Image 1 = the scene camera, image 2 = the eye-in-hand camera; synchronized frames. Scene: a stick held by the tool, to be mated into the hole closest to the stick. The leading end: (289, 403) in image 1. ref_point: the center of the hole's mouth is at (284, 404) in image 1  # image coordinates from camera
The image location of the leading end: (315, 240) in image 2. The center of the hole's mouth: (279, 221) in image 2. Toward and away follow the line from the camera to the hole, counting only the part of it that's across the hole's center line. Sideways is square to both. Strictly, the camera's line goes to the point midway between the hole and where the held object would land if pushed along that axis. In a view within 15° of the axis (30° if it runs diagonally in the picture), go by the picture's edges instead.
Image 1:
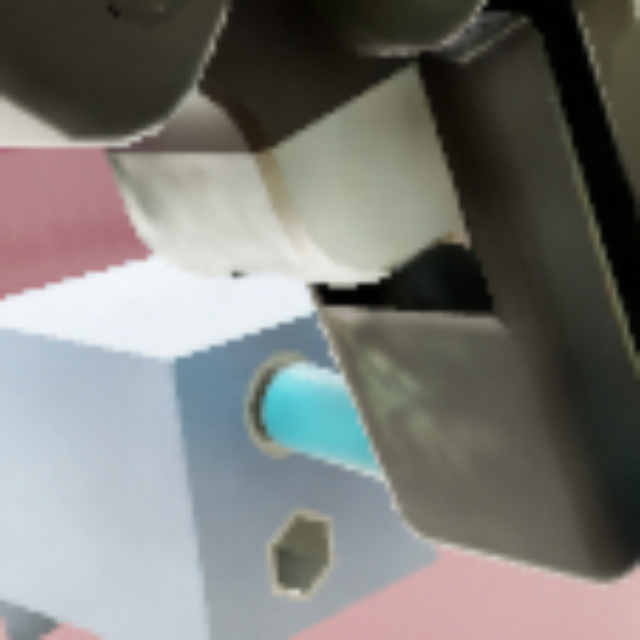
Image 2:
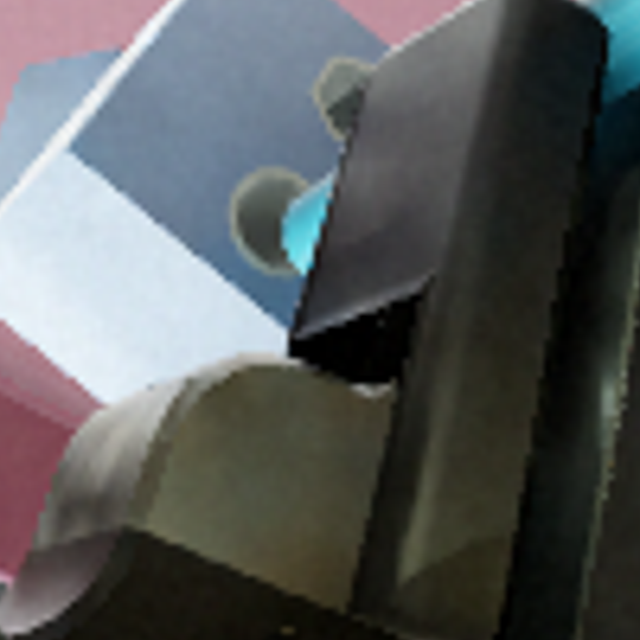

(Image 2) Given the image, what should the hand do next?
Tilt the stick's tail end 4° toward the camera, pivoting on its leading end. Move the stick 0.003 m up in the image. Then guide it straight in.

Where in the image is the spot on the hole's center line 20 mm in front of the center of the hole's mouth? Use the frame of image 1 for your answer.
(453, 439)

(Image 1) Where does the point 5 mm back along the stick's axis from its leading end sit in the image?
(328, 416)

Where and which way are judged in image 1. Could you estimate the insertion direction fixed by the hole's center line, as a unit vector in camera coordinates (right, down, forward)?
[-0.74, -0.15, 0.65]

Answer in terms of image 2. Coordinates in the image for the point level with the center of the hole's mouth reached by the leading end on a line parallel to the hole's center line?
(295, 254)

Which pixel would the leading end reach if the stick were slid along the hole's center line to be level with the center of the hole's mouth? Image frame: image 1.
(260, 397)

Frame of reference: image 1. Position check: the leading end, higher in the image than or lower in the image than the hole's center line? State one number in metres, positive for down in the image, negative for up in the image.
0.000
